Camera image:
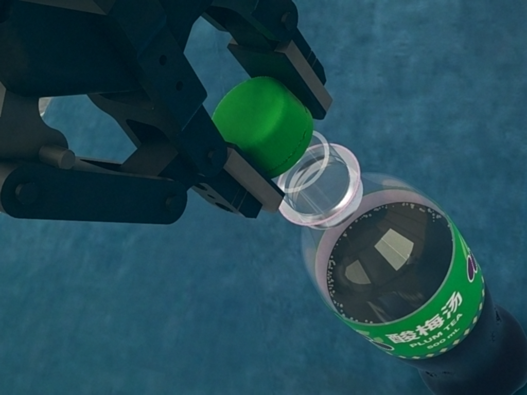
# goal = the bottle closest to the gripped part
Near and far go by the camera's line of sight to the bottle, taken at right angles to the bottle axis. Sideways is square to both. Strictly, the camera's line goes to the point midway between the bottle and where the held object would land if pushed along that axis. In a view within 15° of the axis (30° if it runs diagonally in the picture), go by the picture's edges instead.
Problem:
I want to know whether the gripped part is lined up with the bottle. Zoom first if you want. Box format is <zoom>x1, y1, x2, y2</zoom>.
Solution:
<zoom>210, 70, 360, 220</zoom>
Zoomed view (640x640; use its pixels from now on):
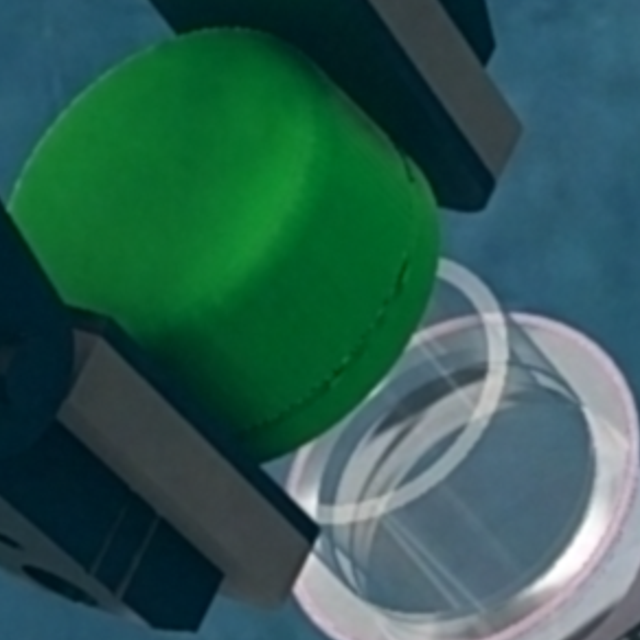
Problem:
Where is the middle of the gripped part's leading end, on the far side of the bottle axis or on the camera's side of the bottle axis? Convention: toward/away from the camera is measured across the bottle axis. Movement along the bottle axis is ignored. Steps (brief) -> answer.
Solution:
Lower end at (271, 300), bottle at (365, 385)
Gap along the axis ≈ 12.3 mm
Pushed straight on, it lands at (342, 379)
Its miss has a component of 19.9 px away from the camera
Scale that way ≈ 9.3 px/mm
Offset = 19.9 / 9.3 = 2.1 mm
Answer: Far side
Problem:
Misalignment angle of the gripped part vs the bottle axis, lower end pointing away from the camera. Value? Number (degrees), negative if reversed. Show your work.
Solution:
If it were straight, the gripped part would be seen about 44° from end-on
It's seen about 48° from end-on
Its back end leans 48 - 44 = 4° away from the camera, so its lower end points towards the camera
Answer: -4
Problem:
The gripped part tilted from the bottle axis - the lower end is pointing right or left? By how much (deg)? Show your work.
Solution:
Lower end at (271, 300)
10 mm back along its center line: (200, 232)
If it were straight, that would be at (208, 233)
The difference has a component of 6.2 px left
At about 13.28 px/mm, that's 6.2 / 13.28 = 0.5 mm
Its back end leans asin(0.5 / 10) = 3° that way, so its lower end points right
Answer: Right, 3 degrees
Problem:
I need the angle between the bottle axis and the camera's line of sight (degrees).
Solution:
42 degrees
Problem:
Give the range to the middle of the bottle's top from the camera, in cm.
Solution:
26.6 cm
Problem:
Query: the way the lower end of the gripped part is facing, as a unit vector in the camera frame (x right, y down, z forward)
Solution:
[0.54, 0.46, 0.70]
